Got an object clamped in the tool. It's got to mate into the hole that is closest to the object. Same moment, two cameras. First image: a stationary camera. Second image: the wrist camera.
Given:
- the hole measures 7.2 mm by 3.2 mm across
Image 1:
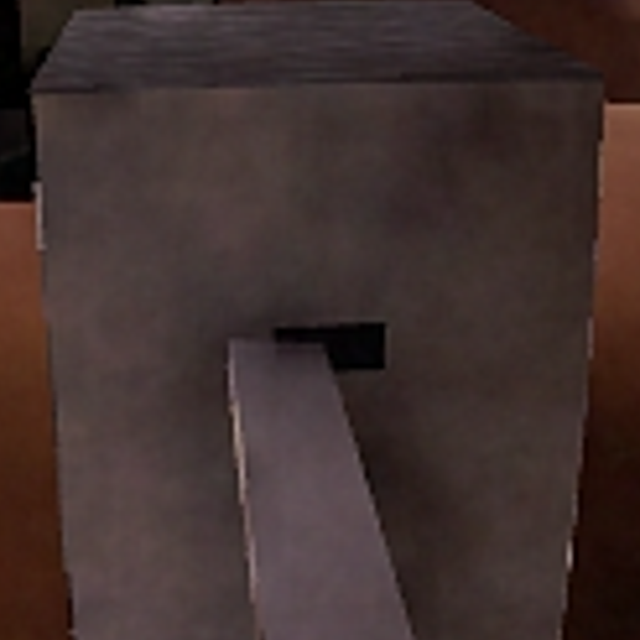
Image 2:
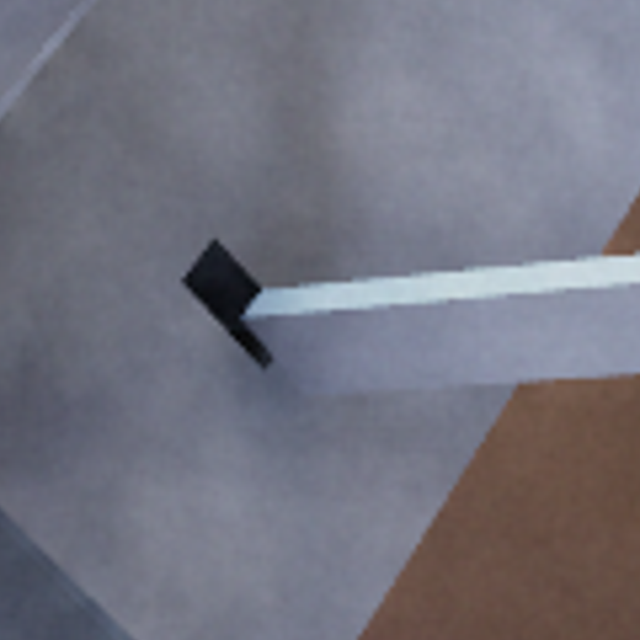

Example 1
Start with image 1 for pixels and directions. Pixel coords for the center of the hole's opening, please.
[329, 348]
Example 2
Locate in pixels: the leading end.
[275, 355]
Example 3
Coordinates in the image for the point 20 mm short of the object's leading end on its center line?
[304, 497]
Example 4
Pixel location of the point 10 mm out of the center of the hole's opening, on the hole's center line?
[348, 412]
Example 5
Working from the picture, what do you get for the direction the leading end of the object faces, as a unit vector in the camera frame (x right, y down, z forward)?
[0.03, -0.35, 0.94]
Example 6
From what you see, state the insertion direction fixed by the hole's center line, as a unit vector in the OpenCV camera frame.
[0.03, -0.37, 0.93]
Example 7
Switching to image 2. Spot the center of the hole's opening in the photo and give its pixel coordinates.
[239, 304]
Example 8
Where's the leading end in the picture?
[284, 343]
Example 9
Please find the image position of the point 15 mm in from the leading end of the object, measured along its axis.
[468, 328]
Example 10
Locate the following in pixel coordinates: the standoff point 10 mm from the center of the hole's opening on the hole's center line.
[362, 291]
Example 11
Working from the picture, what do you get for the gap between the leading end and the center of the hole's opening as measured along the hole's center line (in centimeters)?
0.0
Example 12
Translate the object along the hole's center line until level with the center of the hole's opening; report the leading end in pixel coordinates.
[282, 343]
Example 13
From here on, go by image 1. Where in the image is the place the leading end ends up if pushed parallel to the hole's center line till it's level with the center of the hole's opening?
[275, 354]
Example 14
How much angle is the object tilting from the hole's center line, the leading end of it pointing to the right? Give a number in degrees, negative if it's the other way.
-0.3
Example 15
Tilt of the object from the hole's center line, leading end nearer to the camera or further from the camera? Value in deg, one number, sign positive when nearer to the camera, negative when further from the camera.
-0.9
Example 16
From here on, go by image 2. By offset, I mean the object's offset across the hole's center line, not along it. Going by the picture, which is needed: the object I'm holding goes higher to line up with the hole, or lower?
higher
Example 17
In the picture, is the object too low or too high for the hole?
It's too low in the picture.
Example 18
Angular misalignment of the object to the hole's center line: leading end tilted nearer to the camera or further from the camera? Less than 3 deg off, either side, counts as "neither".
neither
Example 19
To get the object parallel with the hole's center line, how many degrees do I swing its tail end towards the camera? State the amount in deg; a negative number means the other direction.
-0.8
